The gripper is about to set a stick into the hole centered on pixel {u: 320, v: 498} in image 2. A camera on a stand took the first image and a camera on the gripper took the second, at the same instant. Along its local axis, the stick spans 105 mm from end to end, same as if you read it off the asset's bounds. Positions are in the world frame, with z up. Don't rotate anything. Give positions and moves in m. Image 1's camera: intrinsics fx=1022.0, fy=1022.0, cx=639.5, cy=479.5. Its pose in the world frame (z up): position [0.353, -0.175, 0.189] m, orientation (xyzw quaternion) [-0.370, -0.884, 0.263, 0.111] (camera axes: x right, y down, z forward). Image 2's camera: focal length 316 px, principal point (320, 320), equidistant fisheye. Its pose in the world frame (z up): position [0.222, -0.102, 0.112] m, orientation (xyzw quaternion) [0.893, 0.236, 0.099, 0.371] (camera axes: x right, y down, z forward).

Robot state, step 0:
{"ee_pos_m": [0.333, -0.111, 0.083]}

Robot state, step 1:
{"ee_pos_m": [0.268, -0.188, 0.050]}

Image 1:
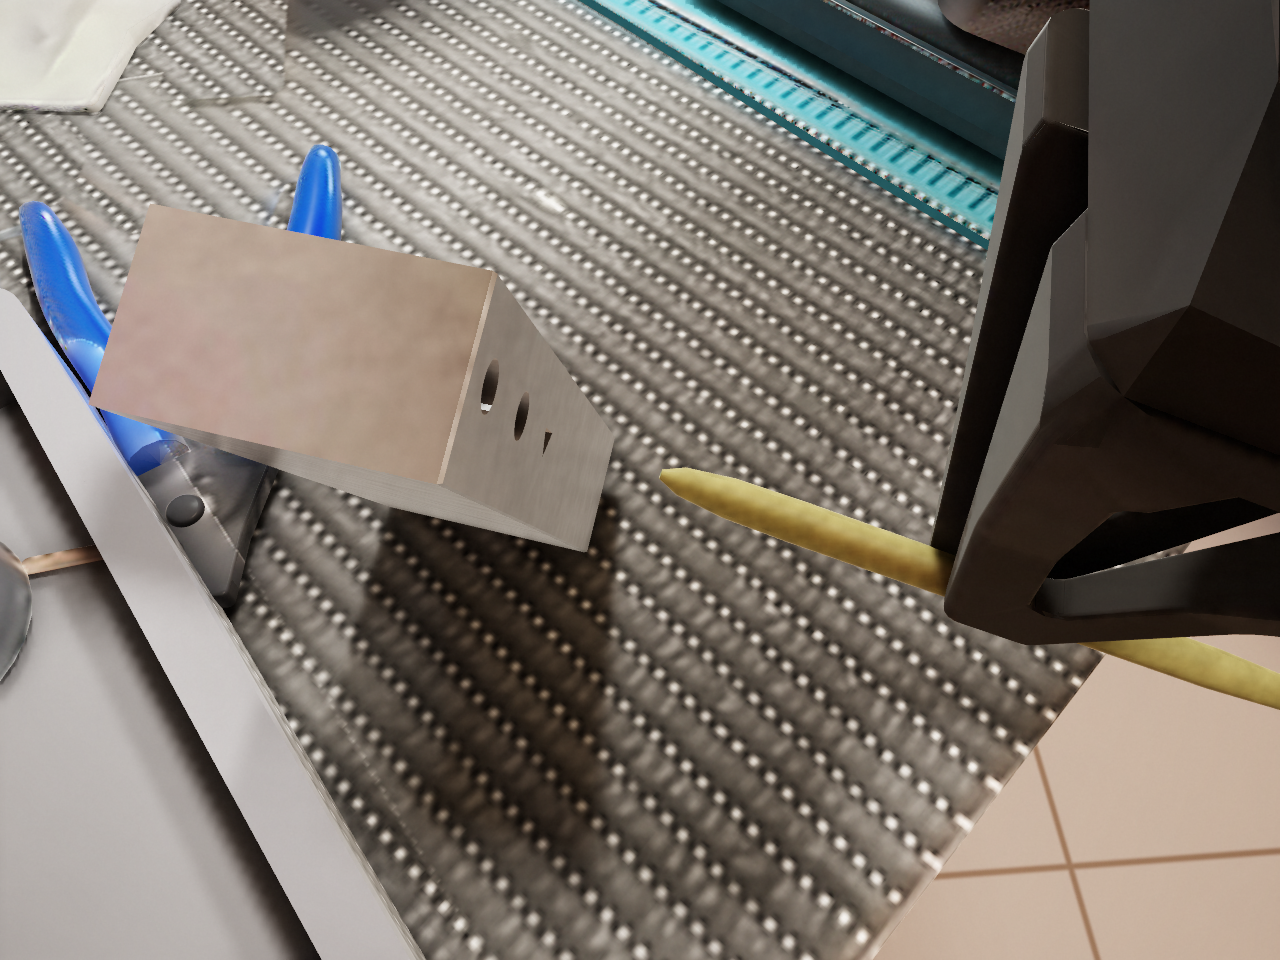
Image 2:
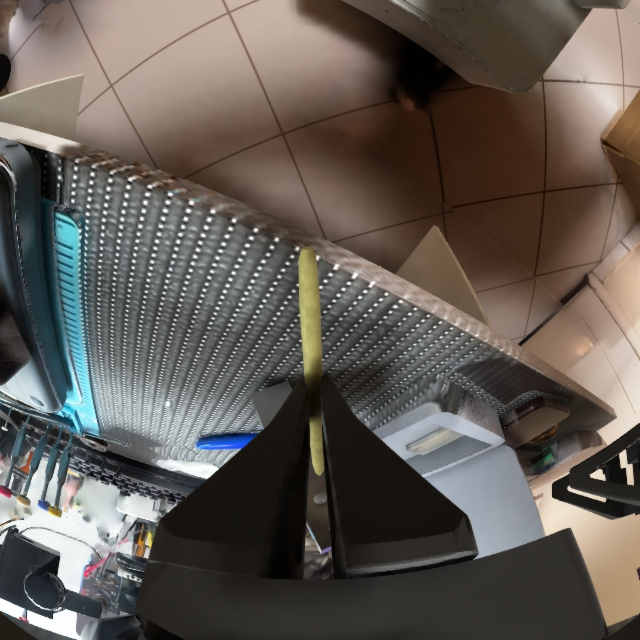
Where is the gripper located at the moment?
[0.268, -0.188, 0.050]
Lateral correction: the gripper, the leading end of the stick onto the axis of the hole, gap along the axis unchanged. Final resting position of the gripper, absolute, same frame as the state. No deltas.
[0.268, -0.188, 0.057]
